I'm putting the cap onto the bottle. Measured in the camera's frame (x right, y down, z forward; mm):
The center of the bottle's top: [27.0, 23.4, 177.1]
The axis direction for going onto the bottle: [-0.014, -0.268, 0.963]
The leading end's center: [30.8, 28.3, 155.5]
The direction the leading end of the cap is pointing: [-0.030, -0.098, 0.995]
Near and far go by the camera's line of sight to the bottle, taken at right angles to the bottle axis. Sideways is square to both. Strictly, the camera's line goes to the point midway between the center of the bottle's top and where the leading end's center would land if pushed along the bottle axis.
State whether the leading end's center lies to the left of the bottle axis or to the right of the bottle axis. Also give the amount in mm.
Right, 4 mm
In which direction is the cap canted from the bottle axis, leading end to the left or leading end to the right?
Left
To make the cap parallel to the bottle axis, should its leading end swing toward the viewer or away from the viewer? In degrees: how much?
Toward, 8.7 degrees
